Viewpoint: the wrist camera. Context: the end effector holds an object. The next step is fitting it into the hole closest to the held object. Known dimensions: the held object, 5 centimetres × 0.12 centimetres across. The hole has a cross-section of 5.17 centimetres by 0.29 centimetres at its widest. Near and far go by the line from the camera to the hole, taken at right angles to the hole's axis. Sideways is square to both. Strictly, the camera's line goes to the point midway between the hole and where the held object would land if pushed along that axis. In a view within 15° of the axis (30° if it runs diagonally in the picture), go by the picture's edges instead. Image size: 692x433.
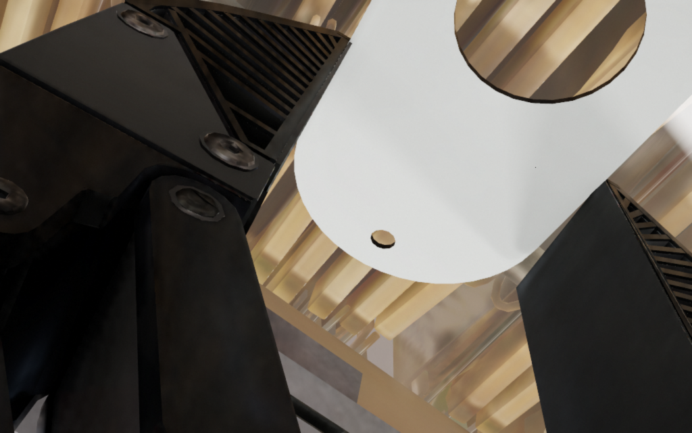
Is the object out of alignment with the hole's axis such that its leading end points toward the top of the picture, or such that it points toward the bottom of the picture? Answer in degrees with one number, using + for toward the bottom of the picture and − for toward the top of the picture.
11

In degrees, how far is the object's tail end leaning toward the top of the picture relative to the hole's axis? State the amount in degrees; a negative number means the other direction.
11

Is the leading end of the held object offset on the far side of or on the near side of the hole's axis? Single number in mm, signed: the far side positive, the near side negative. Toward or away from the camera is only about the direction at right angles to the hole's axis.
27.7

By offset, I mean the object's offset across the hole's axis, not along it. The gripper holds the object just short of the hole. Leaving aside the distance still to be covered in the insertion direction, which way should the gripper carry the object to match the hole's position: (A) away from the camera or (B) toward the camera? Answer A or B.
B

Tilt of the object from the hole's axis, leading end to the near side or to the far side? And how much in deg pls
Far side, 2°

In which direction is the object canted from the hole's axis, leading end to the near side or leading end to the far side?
Far side
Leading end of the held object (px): (365, 261)
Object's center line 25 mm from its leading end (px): (422, 186)
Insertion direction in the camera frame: [-0.56, 0.47, 0.68]
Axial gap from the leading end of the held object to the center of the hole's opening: 19.0 mm
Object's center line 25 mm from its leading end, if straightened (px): (442, 205)
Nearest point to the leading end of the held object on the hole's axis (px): (290, 338)
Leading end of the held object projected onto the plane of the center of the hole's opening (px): (316, 297)
